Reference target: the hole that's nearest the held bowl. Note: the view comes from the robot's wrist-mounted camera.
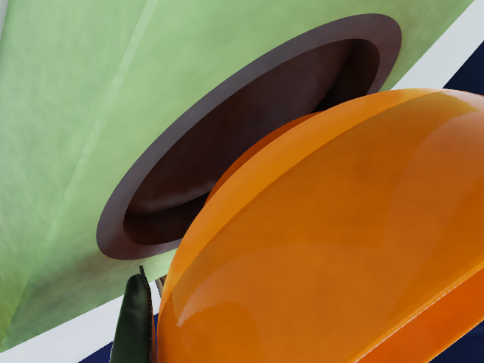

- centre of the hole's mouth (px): x=257, y=154
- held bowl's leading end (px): x=282, y=183
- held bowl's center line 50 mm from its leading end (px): x=405, y=337
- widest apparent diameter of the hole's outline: 314 px
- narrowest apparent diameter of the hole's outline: 99 px
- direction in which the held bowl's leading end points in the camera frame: [-0.52, -0.70, 0.49]
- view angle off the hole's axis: 72.4 deg
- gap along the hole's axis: 9.8 mm
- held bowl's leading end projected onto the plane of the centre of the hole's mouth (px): x=261, y=156
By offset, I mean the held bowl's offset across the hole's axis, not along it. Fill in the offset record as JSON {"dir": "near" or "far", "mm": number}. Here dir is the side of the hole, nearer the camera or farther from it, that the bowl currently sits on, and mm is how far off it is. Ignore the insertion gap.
{"dir": "far", "mm": 4.1}
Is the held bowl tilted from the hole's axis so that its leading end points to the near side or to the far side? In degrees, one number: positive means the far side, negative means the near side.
12.2
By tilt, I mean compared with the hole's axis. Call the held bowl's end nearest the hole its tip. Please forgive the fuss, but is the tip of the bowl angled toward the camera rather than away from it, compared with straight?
No
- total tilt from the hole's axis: 12.2 deg
